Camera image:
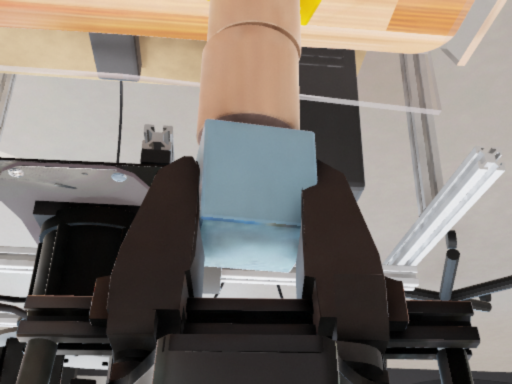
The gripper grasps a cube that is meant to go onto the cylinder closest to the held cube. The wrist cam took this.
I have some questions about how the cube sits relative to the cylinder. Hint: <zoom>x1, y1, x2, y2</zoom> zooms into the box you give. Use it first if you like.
<zoom>160, 60, 370, 270</zoom>
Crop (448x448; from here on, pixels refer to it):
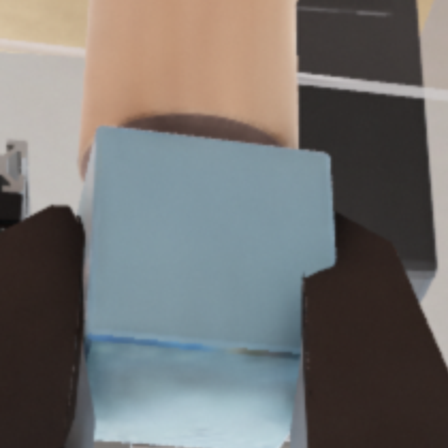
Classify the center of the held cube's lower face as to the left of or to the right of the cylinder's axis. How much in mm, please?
right, 1 mm
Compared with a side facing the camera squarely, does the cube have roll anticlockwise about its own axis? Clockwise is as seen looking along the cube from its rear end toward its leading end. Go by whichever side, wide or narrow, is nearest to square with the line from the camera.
no
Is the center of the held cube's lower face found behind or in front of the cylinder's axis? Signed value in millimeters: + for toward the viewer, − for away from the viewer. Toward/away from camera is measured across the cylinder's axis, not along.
-1
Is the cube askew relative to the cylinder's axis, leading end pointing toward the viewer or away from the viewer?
away
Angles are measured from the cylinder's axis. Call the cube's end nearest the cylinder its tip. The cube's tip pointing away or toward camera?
away
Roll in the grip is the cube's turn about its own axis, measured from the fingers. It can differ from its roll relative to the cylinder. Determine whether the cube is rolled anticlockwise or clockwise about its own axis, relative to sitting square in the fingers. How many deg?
clockwise, 11°
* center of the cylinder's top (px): (188, 175)
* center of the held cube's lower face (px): (191, 201)
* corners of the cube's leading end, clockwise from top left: (96, 120), (331, 150), (271, 268), (68, 246)
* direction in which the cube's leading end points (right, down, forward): [0.01, -0.87, 0.48]
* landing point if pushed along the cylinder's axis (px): (192, 179)
